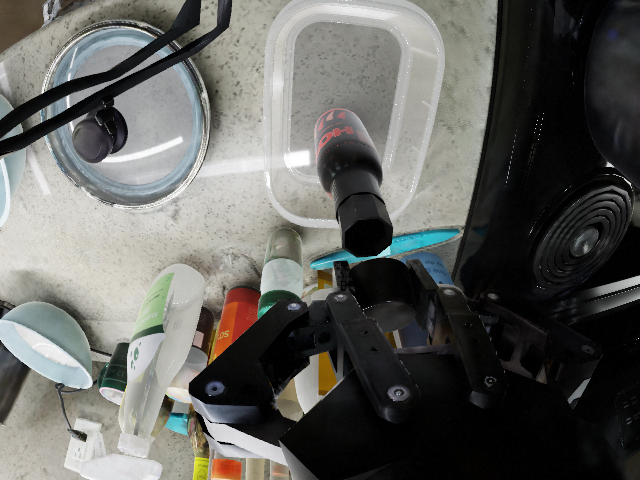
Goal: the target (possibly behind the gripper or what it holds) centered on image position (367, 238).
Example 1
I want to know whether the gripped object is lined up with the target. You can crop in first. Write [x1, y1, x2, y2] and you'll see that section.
[320, 200, 470, 350]
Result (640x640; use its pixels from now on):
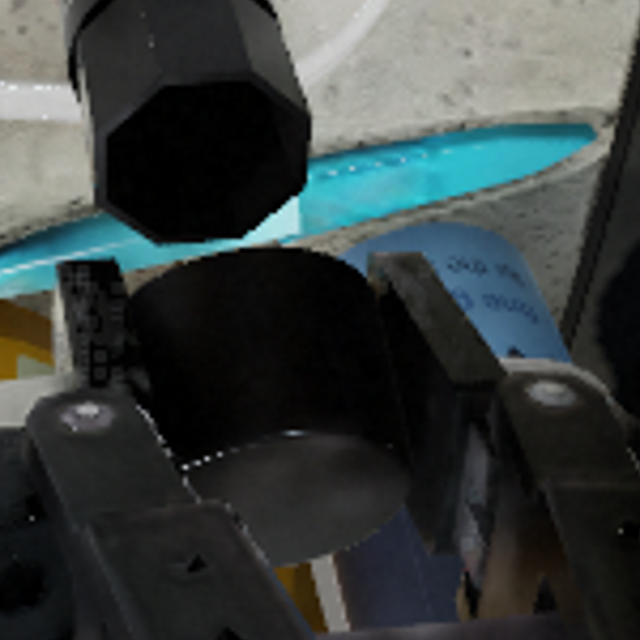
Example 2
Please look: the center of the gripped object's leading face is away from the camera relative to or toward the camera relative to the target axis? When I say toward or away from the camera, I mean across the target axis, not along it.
Away
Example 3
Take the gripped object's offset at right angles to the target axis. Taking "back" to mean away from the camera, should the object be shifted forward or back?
forward
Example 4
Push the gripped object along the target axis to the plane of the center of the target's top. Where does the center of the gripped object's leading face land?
(222, 251)
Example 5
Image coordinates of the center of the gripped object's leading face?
(241, 331)
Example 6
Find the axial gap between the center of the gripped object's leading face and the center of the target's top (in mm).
14.7 mm
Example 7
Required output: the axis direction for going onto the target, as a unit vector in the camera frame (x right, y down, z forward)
[-0.04, -0.63, 0.77]
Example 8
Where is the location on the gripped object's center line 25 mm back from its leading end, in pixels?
(270, 508)
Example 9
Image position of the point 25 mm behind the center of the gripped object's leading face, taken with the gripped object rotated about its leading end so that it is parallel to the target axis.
(277, 492)
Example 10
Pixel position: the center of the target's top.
(203, 162)
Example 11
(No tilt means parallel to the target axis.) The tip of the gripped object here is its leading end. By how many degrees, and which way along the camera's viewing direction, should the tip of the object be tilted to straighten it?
7.3° away from the camera
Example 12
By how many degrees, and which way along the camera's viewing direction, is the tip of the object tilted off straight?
7.3° toward the camera
